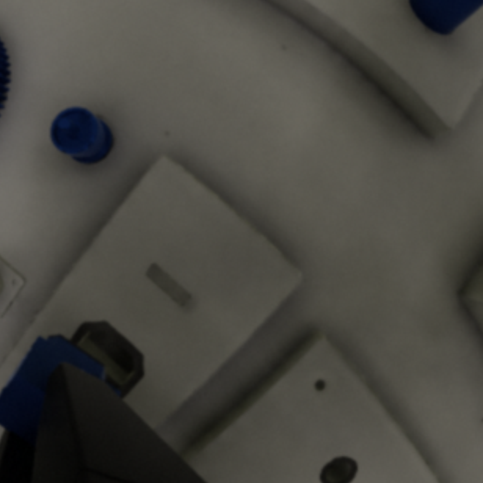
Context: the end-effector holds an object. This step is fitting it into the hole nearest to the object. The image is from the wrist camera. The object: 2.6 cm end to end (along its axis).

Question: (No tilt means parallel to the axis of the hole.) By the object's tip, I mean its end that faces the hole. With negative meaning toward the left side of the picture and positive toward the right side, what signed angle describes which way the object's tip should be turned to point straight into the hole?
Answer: +10°
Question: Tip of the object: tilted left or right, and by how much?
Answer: Left by 10°
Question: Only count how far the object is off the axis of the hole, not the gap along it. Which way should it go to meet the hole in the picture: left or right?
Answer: Right
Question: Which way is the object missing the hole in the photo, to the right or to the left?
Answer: It's missing it to the left.
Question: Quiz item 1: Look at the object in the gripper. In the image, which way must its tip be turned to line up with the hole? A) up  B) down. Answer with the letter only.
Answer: B
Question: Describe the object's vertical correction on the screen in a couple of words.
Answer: Move it down
